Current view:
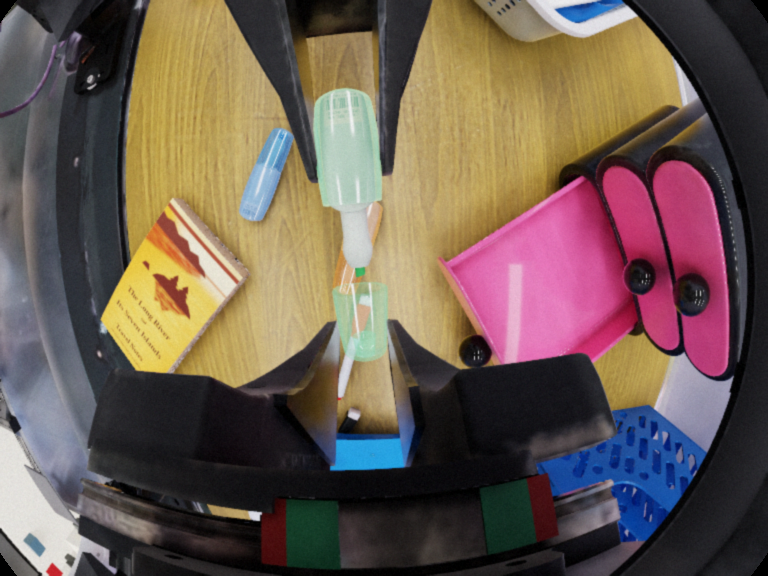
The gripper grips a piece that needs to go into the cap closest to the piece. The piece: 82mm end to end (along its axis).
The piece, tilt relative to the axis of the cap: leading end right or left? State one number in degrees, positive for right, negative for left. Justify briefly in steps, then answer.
Leading end at (360, 277)
50 mm back along its center line: (348, 163)
If it were straight, that would be at (352, 163)
The difference has a component of 3.7 px left
At about 2.44 px/mm, that's 3.7 / 2.44 = 1.5 mm
Its rear end leans asin(1.5 / 50) = 2° that way, so its leading end points right
Answer: +2

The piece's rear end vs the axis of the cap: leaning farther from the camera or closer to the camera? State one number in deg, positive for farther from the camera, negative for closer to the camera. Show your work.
If it were straight, the piece would be seen about 68° from end-on
It's seen about 72° from end-on
Its rear end leans 72 - 68 = 4° farther from the camera, so its leading end points closer to the camera
Answer: +4

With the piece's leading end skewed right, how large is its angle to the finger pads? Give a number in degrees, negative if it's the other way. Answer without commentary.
0

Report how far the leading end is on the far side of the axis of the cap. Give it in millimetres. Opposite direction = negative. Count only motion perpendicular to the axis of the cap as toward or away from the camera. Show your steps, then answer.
Leading end at (360, 277), cap at (359, 288)
Gap along the axis ≈ 4.8 mm
Pushed straight in, it lands at (361, 286)
Its miss has a component of 1.8 px farther from the camera
Scale that way ≈ 0.91 px/mm
Offset = 1.8 / 0.91 = 2.0 mm
Answer: +2.0
